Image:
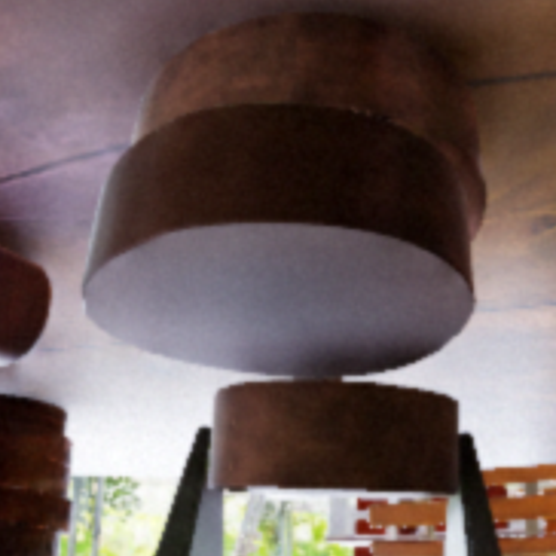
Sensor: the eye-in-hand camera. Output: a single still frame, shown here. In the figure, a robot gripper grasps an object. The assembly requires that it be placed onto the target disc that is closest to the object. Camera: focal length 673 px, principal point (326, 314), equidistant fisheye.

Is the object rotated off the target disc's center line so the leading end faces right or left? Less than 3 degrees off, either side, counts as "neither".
neither

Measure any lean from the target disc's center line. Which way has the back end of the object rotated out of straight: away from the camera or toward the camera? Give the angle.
Away from the camera, 5°

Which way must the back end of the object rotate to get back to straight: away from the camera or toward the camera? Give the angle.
Toward the camera, 5°

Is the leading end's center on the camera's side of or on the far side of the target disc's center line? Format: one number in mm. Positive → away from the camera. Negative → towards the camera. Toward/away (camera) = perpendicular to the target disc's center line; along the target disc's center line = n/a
34.2

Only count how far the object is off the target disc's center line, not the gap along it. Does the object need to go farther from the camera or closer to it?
Closer to the camera, by 34.2 mm.

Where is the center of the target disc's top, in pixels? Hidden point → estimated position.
(285, 322)

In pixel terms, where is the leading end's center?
(334, 405)

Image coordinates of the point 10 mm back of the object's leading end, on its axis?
(332, 453)

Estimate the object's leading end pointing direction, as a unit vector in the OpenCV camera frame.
[0.03, -0.96, 0.29]

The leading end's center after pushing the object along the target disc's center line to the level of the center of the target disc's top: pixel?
(334, 381)

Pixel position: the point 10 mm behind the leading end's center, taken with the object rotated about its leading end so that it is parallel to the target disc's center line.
(334, 452)
